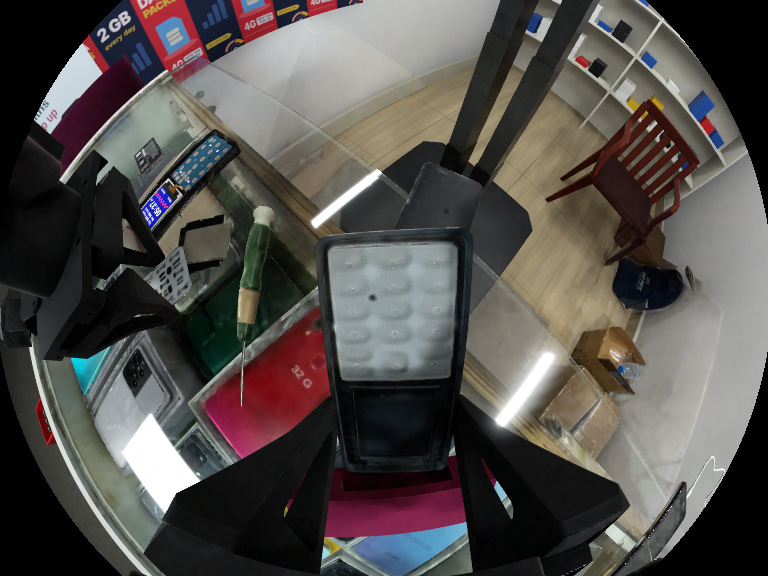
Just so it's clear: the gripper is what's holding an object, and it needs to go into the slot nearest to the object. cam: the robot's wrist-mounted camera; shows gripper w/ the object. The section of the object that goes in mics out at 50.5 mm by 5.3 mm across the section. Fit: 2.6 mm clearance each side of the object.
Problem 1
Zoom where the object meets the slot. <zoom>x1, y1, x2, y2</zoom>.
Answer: <zoom>240, 196, 620, 576</zoom>
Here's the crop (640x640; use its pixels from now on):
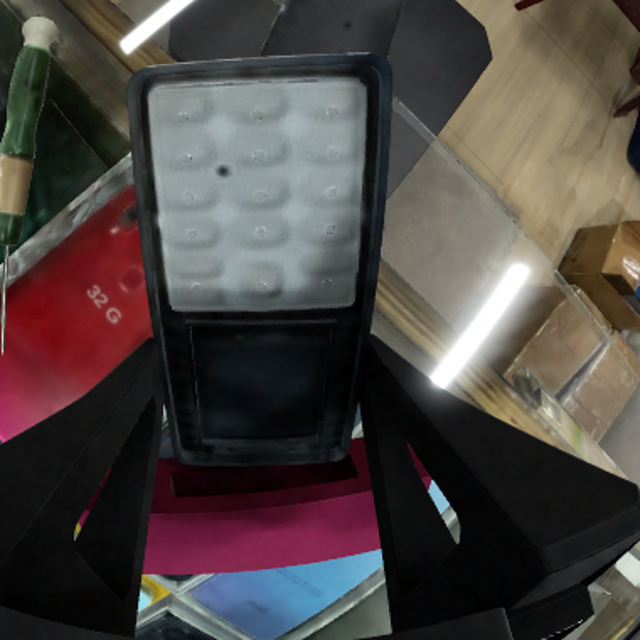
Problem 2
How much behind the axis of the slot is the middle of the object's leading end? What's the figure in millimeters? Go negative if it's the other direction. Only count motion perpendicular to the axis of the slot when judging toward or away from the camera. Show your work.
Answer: Leading end at (260, 460), slot at (263, 478)
Gap along the axis ≈ 5.0 mm
Pushed straight in, it lands at (261, 470)
Its miss has a component of 8.5 px away from the viewer
Scale that way ≈ 2.35 px/mm
Offset = 8.5 / 2.35 = 3.6 mm
Answer: +3.6
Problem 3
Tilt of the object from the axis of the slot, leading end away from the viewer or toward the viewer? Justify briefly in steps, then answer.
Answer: Leading end at (260, 460)
50 mm back along its center line: (259, 337)
If it were straight, that would be at (255, 323)
The difference has a component of 12.3 px toward the viewer
At about 2.14 px/mm, that's 12.3 / 2.14 = 5.7 mm
Its back end leans asin(5.7 / 50) = 7° that way, so its leading end points away from the viewer
Answer: away
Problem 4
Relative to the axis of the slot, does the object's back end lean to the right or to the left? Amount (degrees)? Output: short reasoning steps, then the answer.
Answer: Leading end at (260, 460)
50 mm back along its center line: (259, 337)
If it were straight, that would be at (255, 323)
The difference has a component of 3.7 px to the right
At about 4.21 px/mm, that's 3.7 / 4.21 = 0.9 mm
Its back end leans asin(0.9 / 50) = 1° that way, so its leading end points to the left
Answer: right, 1 degree
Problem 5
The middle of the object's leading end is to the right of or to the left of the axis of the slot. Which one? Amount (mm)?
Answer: left, 0.7 mm
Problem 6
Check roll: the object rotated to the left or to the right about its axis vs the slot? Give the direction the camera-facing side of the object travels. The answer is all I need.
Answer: left
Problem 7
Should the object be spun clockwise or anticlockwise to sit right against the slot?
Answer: anticlockwise
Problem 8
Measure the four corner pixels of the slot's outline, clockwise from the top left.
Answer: (170, 472), (350, 453), (359, 476), (169, 497)
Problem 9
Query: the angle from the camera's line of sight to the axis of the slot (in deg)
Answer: 40 degrees
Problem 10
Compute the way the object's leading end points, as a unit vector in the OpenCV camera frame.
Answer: [0.03, 0.96, 0.27]
